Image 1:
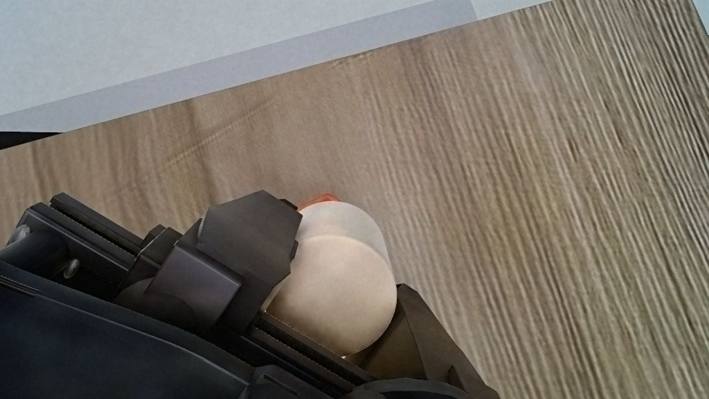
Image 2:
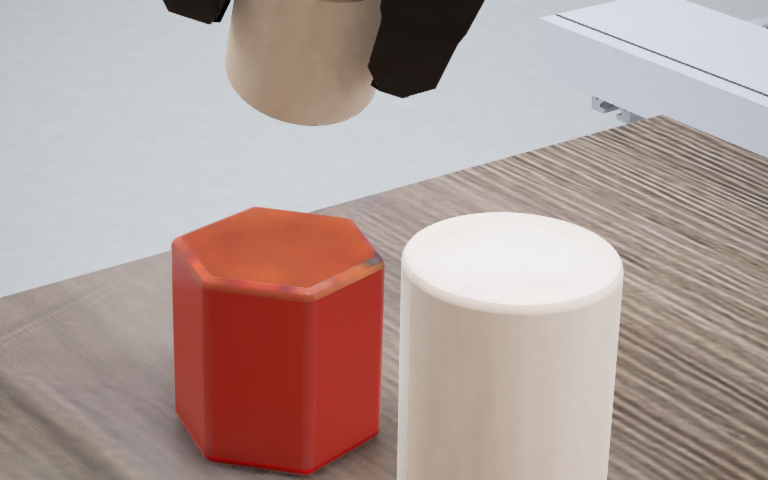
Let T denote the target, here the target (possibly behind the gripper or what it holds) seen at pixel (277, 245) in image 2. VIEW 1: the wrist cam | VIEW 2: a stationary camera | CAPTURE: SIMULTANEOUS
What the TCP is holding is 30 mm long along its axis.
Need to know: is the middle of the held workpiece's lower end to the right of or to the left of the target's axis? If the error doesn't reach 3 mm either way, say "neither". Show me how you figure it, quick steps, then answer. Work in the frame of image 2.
Leading end at (300, 73), target at (277, 245)
Gap along the axis ≈ 36.3 mm
Pushed straight on, it lands at (299, 248)
Its miss has a component of 22.5 px to the right
Scale that way ≈ 5.11 px/mm
Offset = 22.5 / 5.11 = 4.4 mm
So: Right

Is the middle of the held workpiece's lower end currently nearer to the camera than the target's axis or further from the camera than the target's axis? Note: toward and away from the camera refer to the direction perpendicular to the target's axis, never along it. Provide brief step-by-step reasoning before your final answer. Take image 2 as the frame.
Leading end at (300, 73), target at (277, 245)
Gap along the axis ≈ 36.3 mm
Pushed straight on, it lands at (299, 248)
Its miss has a component of 2.8 px nearer to the camera
Scale that way ≈ 2.15 px/mm
Offset = 2.8 / 2.15 = 1.3 mm
So: Nearer

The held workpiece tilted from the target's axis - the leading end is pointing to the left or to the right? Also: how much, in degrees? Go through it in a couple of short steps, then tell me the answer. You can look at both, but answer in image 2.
Leading end at (300, 73)
10 mm back along its center line: (309, 33)
If it were straight, that would be at (301, 21)
The difference has a component of 8.1 px to the right
At about 5.44 px/mm, that's 8.1 / 5.44 = 1.5 mm
Its rear end leans asin(1.5 / 10) = 9° that way, so its leading end points to the left
So: 9° left

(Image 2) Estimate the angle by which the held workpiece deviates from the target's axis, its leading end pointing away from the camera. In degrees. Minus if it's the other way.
23

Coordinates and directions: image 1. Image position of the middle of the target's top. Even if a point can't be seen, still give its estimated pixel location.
(322, 253)

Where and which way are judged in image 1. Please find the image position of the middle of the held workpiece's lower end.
(331, 252)

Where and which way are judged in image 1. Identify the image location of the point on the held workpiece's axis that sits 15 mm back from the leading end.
(332, 273)

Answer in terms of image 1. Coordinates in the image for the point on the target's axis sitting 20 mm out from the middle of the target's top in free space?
(320, 247)

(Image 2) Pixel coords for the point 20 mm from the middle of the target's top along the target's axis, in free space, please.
(277, 151)

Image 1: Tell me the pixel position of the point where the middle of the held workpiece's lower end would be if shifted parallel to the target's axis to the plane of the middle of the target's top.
(333, 260)

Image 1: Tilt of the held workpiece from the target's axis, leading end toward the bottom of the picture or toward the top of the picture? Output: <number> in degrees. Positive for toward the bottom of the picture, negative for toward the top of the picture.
-24

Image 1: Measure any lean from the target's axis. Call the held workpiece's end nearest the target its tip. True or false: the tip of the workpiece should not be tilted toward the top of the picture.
True
